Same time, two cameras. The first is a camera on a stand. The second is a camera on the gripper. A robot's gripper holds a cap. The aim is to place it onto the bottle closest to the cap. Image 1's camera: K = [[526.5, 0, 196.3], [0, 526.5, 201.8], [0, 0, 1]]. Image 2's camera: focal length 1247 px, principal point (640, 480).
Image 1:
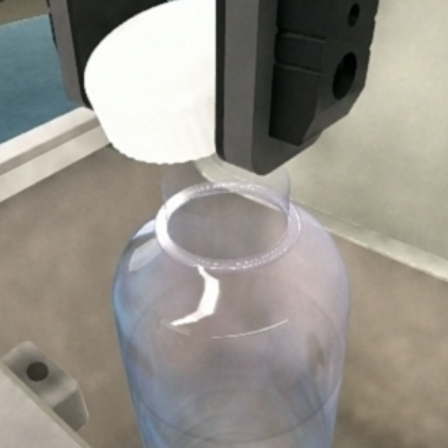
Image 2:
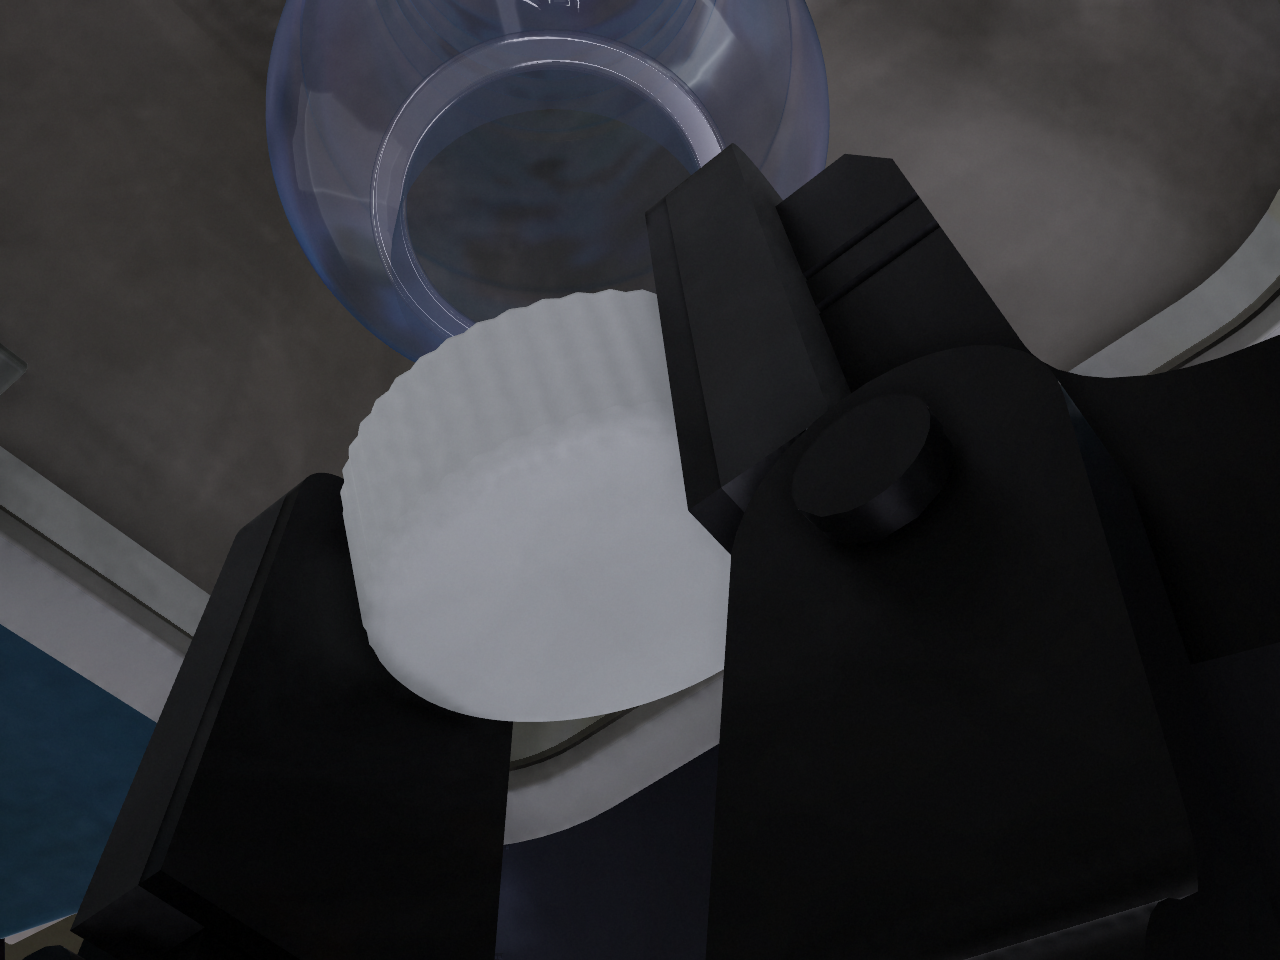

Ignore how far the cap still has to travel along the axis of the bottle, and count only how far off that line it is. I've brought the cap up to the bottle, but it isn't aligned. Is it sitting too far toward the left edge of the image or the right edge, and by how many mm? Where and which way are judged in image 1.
The left edge, 5.8 mm
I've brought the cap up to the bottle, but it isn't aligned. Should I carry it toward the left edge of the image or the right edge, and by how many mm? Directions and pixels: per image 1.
The right edge, 5.8 mm
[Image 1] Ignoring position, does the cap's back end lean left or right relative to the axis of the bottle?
left
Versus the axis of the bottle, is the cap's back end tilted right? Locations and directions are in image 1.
no
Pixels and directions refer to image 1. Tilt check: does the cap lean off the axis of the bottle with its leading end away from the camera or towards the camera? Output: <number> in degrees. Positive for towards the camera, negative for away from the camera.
-13
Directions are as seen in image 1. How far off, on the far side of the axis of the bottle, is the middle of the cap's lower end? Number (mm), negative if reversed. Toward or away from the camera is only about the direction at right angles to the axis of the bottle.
-1.5
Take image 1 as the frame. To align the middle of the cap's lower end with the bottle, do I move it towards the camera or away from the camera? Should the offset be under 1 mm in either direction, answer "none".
away
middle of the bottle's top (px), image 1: (227, 218)
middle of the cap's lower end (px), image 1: (189, 99)
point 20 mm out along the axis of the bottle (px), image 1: (223, 133)
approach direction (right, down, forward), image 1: [0.07, 0.81, 0.58]
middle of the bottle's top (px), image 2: (555, 219)
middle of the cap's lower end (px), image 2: (575, 467)
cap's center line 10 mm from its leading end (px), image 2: (612, 582)
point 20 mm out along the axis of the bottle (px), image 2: (561, 334)
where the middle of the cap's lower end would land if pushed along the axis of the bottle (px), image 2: (564, 283)
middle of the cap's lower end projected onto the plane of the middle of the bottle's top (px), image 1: (199, 224)
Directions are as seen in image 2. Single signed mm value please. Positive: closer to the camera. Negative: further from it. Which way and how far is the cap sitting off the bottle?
-6.0
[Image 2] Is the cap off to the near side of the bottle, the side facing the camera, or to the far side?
far
